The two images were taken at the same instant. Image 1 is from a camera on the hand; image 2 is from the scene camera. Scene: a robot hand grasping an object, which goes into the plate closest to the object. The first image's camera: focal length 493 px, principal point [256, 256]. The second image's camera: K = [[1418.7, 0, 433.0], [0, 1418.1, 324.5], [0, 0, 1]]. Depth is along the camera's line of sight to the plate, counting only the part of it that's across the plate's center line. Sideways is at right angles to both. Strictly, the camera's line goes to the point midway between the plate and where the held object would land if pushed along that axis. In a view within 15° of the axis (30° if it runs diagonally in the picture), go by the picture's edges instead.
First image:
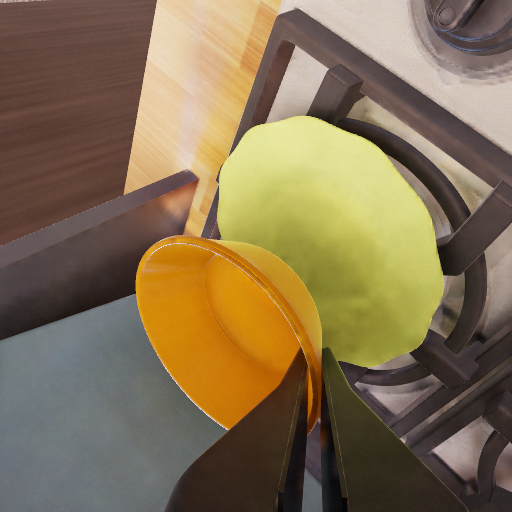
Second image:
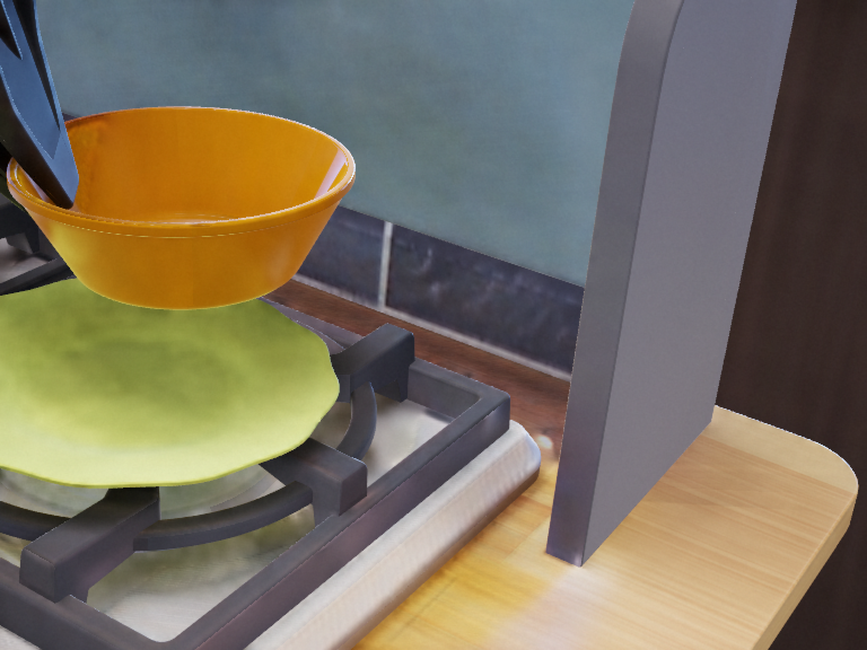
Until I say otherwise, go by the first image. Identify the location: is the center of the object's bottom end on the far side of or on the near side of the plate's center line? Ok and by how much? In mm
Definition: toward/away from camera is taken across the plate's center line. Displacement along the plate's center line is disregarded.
15 mm to the far side
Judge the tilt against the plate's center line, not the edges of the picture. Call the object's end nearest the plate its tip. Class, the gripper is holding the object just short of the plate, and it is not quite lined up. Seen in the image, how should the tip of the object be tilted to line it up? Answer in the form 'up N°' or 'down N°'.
down 3°
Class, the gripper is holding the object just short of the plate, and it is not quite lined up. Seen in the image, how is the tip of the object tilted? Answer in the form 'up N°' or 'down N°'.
up 3°
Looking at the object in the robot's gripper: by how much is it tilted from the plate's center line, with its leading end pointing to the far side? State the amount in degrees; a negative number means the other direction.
0
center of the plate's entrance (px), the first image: [308, 255]
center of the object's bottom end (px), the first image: [262, 307]
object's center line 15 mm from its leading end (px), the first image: [237, 328]
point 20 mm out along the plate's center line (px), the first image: [276, 277]
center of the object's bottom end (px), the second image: [187, 265]
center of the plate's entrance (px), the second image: [144, 367]
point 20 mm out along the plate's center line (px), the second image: [143, 292]
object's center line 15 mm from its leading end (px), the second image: [185, 206]
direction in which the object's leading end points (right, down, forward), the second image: [-0.04, 0.90, 0.43]
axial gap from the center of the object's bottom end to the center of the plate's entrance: 21 mm
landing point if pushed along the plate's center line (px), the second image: [187, 341]
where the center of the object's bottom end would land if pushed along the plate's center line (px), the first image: [294, 283]
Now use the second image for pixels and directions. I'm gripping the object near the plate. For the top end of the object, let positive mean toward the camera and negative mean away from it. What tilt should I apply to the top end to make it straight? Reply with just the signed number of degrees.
3
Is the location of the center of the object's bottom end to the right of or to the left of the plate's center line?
right
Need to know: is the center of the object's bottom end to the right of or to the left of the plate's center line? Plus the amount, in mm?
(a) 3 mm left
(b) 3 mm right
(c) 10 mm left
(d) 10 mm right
d
